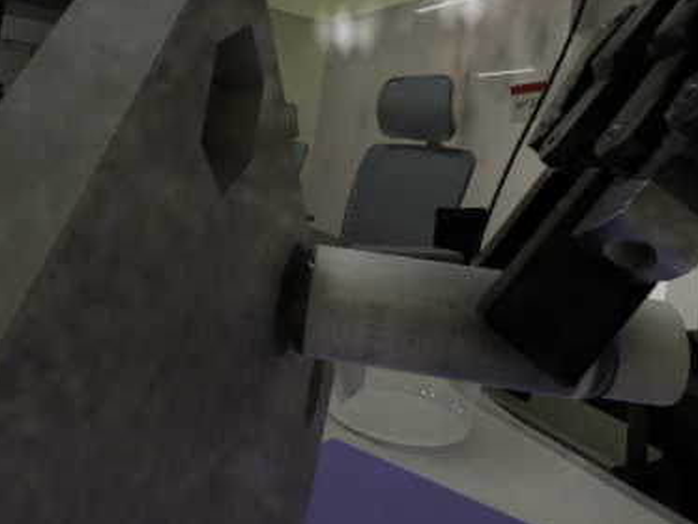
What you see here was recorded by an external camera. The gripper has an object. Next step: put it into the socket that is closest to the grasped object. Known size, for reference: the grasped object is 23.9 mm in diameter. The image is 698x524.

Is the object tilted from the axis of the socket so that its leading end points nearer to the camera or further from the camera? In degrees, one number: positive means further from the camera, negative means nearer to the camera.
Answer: -6.3
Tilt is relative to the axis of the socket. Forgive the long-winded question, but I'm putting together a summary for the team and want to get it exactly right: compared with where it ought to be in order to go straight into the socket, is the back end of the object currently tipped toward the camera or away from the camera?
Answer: Away
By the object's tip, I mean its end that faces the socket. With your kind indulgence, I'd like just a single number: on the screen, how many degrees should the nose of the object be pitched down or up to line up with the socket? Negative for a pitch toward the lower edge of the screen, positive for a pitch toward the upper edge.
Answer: +1.7°
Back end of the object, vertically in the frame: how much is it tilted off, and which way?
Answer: 1.7°, up
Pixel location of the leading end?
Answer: (299,297)
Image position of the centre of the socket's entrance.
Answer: (290,298)
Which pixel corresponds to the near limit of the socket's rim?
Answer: (278,296)
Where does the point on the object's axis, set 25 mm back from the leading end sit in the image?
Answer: (412,314)
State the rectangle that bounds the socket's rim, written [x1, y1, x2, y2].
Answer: [273, 242, 304, 357]
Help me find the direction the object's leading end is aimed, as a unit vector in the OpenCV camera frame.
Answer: [-0.99, -0.12, 0.09]
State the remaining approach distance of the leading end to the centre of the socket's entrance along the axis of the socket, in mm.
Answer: 1.8 mm
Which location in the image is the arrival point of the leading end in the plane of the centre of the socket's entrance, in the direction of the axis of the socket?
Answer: (291,295)
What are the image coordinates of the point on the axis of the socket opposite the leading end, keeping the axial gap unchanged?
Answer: (298,300)
